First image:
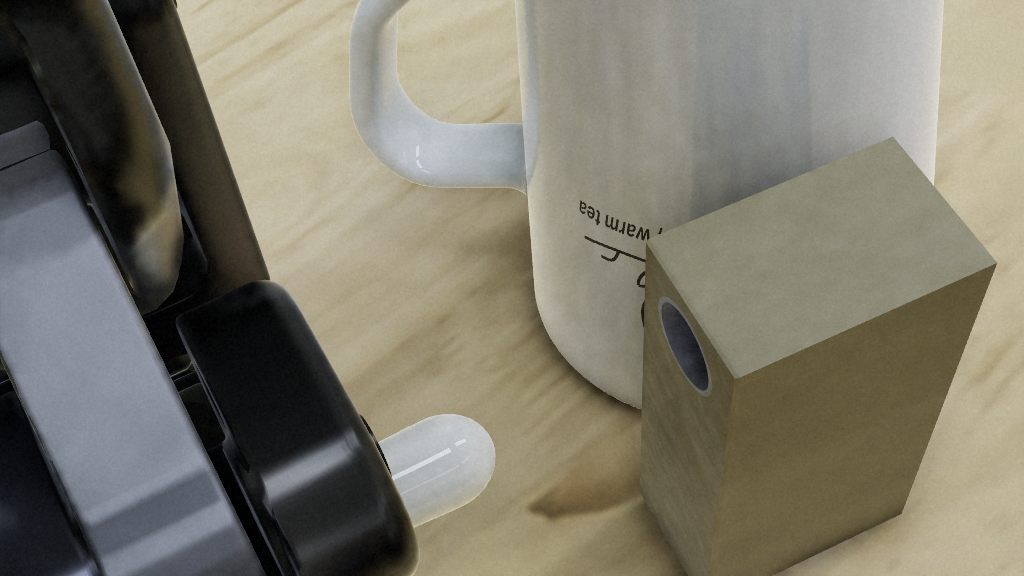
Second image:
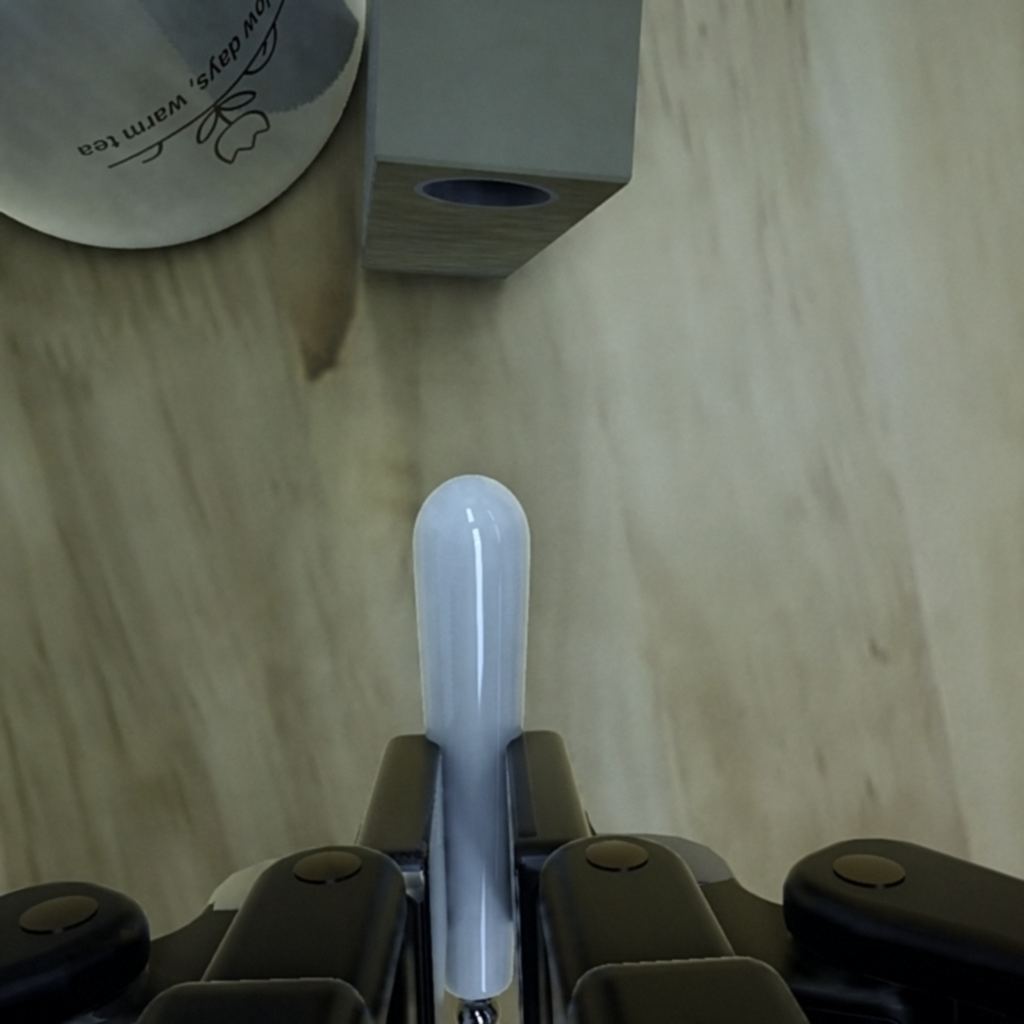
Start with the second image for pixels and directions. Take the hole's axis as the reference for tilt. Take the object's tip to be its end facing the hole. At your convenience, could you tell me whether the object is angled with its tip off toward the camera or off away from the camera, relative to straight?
Away
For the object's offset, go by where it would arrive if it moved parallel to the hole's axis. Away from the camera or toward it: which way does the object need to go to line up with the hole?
toward
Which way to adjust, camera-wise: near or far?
Near.
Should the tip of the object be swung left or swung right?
It should be swung right.
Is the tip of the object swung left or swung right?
It's swung left.
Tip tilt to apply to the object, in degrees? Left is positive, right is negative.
-3.3°
